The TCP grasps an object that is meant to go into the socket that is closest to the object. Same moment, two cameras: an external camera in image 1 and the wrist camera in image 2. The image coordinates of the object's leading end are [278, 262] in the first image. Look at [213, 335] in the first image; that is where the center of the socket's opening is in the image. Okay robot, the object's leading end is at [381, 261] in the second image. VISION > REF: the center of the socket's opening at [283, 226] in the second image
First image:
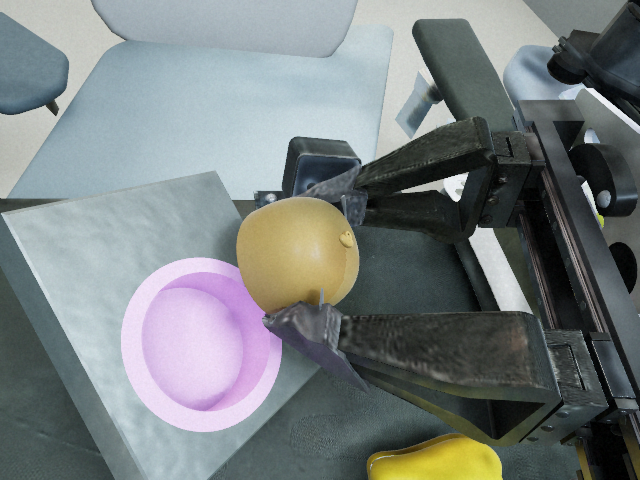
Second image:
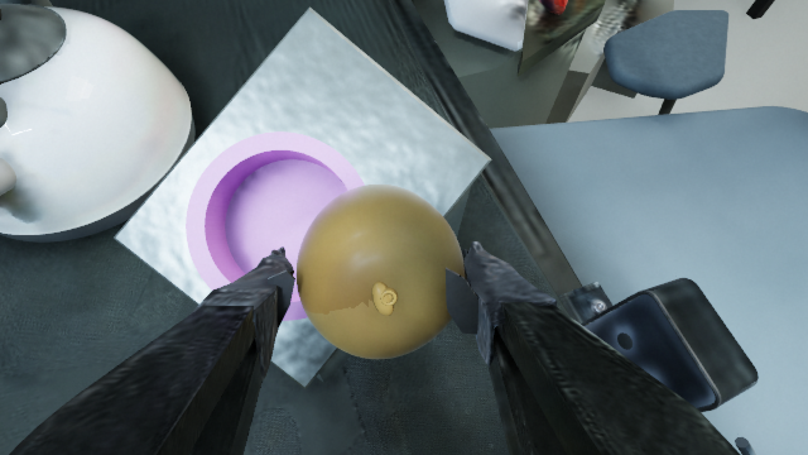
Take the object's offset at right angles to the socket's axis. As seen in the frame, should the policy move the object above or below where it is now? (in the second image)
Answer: Above
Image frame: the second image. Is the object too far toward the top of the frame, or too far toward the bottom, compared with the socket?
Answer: Too far toward the bottom
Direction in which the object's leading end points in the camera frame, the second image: [-0.07, -0.19, 0.98]
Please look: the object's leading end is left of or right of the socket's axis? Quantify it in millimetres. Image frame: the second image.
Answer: Right, 31.8 mm
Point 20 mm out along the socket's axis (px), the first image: [244, 321]
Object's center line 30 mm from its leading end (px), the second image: [384, 296]
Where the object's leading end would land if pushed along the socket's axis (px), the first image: [257, 274]
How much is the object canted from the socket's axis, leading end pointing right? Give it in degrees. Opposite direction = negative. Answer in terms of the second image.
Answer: 0
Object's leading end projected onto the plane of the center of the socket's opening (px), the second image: [380, 258]
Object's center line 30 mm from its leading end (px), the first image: [341, 241]
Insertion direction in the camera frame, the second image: [-0.06, 0.01, 1.00]
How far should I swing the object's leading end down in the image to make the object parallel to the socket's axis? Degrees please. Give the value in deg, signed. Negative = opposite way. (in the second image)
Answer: 12
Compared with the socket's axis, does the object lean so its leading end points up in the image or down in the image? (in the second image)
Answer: Up
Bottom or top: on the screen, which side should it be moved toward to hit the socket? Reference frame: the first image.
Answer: bottom
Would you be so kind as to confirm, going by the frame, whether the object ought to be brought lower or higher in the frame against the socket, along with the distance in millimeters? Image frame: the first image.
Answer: Lower, 13.2 mm
